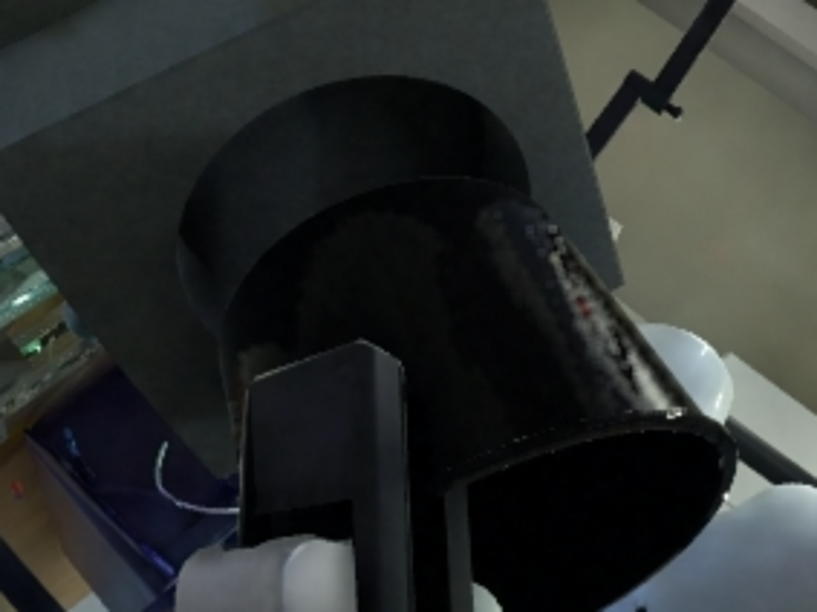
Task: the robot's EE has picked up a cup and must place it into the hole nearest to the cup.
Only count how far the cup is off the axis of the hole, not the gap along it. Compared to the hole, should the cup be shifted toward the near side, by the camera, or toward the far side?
Toward the near side, 7.9 mm.
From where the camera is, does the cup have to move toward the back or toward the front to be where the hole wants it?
front
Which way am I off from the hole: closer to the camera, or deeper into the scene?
Deeper into the scene.
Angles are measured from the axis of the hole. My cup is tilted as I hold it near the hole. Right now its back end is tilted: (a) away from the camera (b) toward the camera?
a
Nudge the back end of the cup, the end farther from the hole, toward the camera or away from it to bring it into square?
Toward the camera
